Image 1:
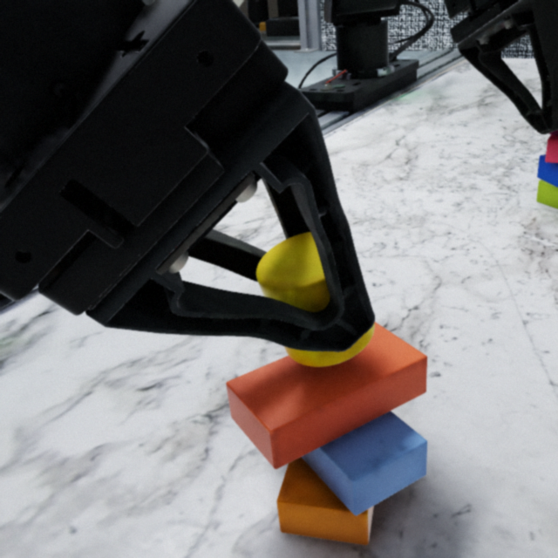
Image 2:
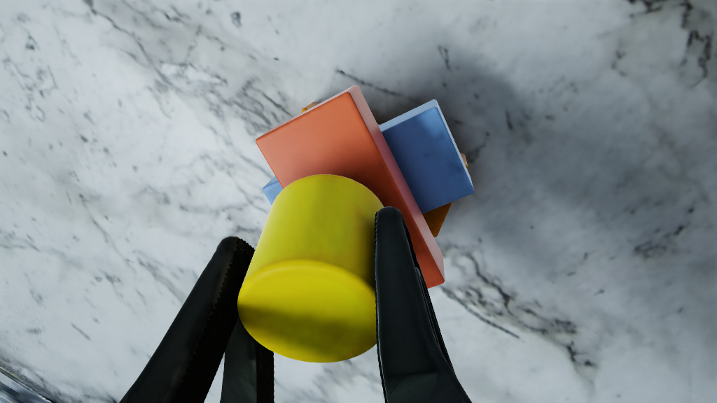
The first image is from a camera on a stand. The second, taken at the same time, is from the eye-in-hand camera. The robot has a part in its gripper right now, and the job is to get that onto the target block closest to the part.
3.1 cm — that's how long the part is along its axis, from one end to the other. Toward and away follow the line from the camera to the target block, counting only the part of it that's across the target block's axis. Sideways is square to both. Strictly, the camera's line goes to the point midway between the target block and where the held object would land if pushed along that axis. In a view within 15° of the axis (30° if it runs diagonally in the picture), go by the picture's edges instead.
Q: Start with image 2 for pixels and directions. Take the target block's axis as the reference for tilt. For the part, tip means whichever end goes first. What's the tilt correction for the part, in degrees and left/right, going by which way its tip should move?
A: 9.9° right
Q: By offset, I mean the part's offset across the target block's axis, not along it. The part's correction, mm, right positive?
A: 4.7 mm
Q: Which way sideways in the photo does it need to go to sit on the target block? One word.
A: right
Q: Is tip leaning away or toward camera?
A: toward
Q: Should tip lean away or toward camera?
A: away
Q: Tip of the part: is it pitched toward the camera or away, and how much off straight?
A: Toward, 9.7°
